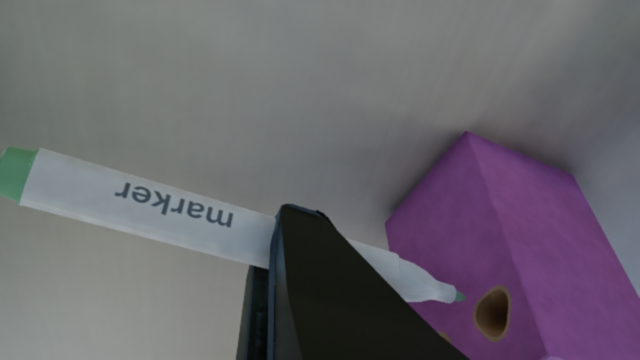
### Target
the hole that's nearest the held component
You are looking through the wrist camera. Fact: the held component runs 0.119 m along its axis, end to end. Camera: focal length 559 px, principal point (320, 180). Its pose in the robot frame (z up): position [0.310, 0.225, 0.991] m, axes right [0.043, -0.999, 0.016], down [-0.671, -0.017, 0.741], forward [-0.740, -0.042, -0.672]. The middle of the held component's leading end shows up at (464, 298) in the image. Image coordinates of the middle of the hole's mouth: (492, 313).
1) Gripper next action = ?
Shift the held component 1.9 mm down in the image and 3.7 mm towards the camera. Then push it straight in.
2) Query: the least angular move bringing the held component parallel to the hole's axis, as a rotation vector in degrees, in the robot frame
[0, 0, 0]
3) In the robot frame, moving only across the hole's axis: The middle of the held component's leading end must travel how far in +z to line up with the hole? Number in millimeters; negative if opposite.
3.7
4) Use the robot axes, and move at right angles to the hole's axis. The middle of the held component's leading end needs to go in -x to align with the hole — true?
No
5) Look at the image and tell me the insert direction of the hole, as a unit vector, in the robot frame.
[-0.42, -0.91, 0.00]
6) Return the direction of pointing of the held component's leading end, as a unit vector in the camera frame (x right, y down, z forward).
[0.89, 0.30, 0.35]
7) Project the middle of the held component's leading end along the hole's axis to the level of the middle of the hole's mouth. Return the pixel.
(485, 304)
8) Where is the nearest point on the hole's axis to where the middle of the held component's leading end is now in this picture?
(471, 307)
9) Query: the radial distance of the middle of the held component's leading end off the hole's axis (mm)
4.1 mm
